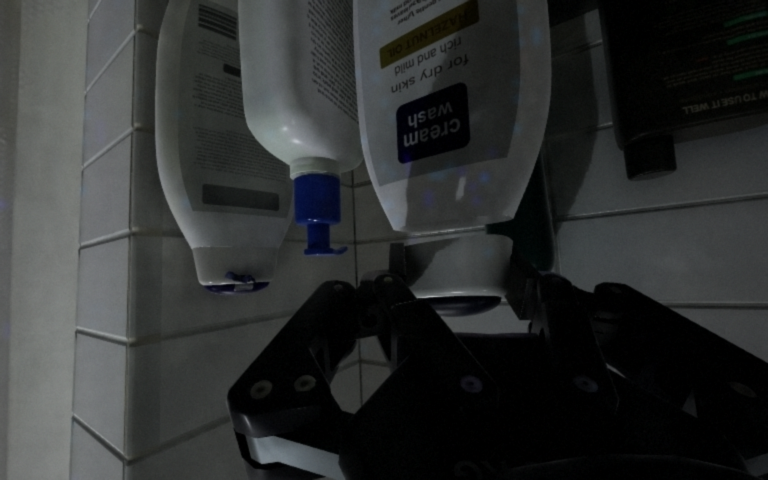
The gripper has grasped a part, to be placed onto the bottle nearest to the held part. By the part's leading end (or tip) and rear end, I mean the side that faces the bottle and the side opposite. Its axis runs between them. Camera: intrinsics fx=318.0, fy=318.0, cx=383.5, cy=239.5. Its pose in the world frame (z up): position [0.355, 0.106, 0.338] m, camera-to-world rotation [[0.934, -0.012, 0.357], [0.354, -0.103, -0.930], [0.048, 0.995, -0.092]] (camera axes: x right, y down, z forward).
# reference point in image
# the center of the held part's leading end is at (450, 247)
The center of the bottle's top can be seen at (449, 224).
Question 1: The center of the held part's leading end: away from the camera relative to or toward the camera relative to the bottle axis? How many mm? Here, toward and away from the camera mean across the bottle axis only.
Unclear from this view: somewhere between 7.0 mm toward and 10.0 mm away. I'd look again from closer, or from another side.
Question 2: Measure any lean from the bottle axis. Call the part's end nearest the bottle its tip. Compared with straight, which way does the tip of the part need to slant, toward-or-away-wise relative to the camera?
Toward the camera
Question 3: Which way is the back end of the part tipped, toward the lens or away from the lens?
Toward the lens
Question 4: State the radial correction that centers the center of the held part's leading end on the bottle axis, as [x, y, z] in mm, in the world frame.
[-1.0, 2.2, 0.0]
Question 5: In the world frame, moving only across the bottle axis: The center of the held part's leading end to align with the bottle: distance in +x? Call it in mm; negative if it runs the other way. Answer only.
-1.0
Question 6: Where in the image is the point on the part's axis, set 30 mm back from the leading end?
(453, 306)
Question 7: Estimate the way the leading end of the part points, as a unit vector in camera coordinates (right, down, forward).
[0.01, -0.97, 0.26]
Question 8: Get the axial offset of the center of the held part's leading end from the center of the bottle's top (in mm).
11.2 mm
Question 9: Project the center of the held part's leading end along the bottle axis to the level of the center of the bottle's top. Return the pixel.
(448, 225)
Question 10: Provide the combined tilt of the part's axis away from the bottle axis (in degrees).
10.1 deg
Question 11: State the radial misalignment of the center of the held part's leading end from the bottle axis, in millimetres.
2.4 mm
